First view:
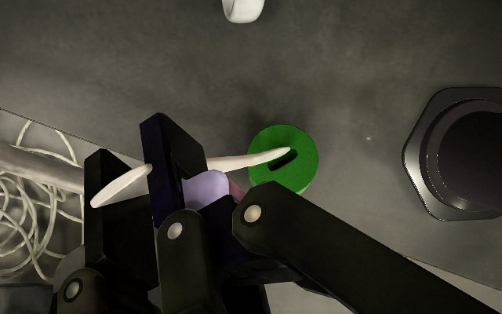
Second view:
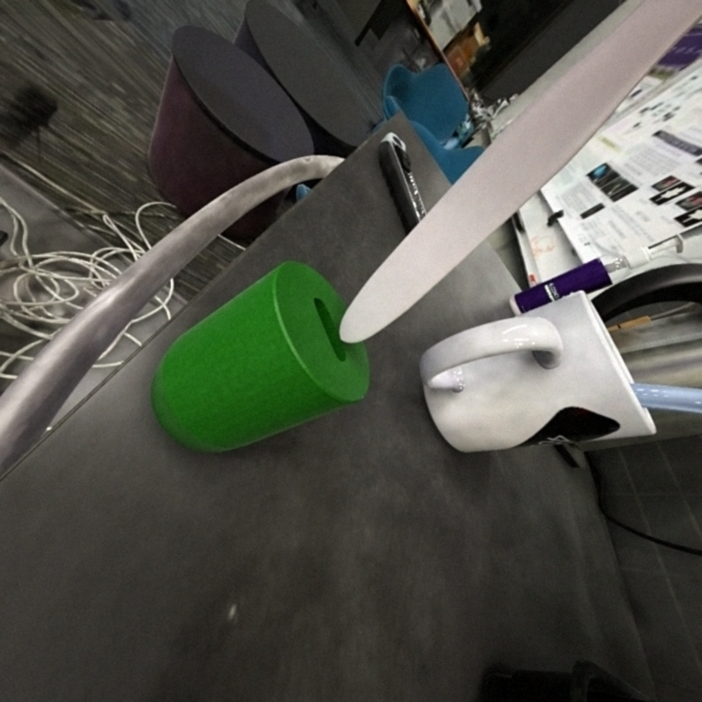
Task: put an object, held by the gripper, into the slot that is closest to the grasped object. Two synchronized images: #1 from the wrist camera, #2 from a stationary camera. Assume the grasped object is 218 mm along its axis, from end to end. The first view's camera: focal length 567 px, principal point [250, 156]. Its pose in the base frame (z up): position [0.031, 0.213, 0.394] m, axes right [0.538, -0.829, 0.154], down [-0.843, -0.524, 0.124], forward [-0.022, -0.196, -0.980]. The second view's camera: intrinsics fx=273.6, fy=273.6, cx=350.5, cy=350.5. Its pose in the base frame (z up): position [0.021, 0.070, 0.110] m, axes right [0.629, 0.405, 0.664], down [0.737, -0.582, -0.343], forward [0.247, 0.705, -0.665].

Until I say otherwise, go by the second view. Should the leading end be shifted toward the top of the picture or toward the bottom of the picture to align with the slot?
Up

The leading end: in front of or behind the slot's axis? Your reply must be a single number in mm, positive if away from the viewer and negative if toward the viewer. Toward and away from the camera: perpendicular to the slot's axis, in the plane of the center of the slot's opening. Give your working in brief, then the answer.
Leading end at [342, 339], slot at [331, 329]
Gap along the axis ≈ 1.0 mm
Pushed straight in, it lands at [339, 340]
Its miss has a component of 2.6 px away from the viewer
Scale that way ≈ 1.38 px/mm
Offset = 2.6 / 1.38 = 1.9 mm
So: +1.9

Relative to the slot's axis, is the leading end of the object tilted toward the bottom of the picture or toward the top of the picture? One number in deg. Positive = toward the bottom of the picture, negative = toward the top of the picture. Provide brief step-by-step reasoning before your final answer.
Leading end at [342, 339]
50 mm back along its center line: [484, 195]
If it were straight, that would be at [521, 248]
The difference has a component of 64.4 px toward the top of the picture
At about 4.41 px/mm, that's 64.4 / 4.41 = 14.6 mm
Its rear end leans asin(14.6 / 50) = 17° that way, so its leading end points toward the bottom of the picture
So: +17
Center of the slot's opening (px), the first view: [282, 159]
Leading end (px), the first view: [285, 152]
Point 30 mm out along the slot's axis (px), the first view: [283, 151]
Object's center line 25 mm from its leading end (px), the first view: [276, 153]
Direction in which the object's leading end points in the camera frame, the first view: [0.25, -0.05, 0.97]
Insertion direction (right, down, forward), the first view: [0.03, 0.15, 0.99]
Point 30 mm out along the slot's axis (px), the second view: [427, 277]
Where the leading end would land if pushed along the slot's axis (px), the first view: [285, 152]

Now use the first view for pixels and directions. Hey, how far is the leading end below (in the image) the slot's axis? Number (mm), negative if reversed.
-4.2

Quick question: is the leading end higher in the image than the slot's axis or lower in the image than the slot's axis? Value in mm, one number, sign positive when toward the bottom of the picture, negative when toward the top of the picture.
-4.2
